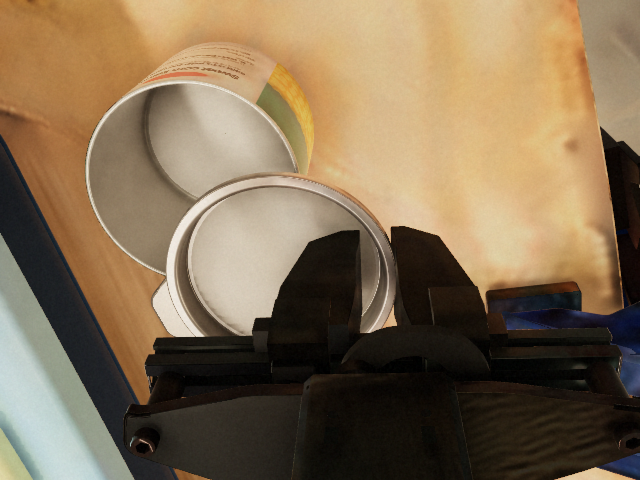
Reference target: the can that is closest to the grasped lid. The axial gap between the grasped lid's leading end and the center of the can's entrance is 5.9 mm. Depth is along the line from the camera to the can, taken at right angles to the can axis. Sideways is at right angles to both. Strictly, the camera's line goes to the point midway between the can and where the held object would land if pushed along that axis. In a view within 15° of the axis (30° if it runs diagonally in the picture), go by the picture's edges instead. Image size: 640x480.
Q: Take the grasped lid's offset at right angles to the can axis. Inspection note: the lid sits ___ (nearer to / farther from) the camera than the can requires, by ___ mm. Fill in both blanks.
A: Farther from, 9.4 mm

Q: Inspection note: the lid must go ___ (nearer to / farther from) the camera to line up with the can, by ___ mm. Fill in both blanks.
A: Nearer to, 9.4 mm

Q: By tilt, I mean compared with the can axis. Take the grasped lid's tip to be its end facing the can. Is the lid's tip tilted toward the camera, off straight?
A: Yes.

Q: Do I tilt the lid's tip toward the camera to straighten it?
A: No.
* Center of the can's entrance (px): [192, 188]
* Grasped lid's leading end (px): [283, 265]
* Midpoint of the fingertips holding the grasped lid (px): [377, 266]
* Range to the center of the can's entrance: 19.6 cm
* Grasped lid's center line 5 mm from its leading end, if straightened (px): [281, 274]
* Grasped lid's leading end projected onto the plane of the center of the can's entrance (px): [286, 256]
